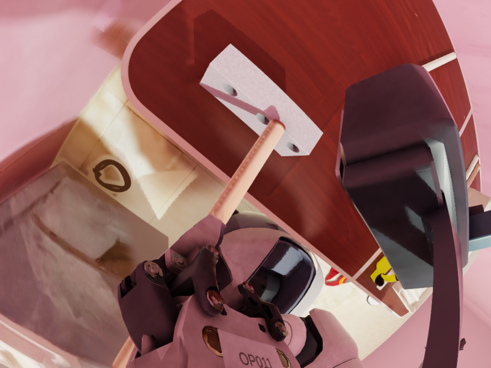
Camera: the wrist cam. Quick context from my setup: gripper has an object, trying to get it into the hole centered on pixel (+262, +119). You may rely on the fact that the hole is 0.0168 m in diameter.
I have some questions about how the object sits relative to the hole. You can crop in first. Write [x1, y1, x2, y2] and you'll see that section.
[250, 70, 360, 180]
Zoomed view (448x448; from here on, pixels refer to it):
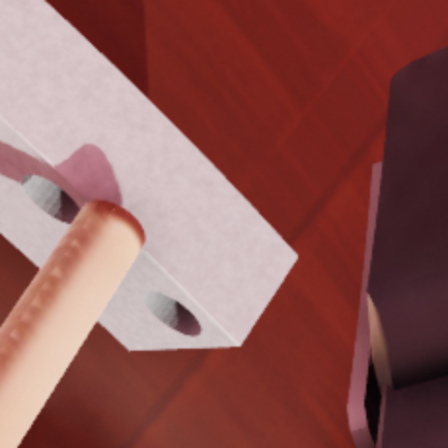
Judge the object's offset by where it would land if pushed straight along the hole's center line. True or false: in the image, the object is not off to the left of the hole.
True
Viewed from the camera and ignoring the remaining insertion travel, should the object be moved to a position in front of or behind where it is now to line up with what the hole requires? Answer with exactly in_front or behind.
behind
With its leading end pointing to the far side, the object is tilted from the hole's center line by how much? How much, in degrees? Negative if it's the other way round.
10
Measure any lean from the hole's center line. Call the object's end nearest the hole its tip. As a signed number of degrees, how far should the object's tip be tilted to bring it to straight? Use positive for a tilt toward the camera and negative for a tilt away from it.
+10°
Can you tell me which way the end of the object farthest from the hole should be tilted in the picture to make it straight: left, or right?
Left
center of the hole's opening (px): [51, 199]
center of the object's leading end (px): [113, 225]
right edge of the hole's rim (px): [81, 222]
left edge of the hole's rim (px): [22, 177]
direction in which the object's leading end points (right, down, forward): [0.51, -0.80, 0.31]
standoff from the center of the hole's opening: 2.6 mm
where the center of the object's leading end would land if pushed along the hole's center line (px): [120, 217]
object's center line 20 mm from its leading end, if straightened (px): [60, 295]
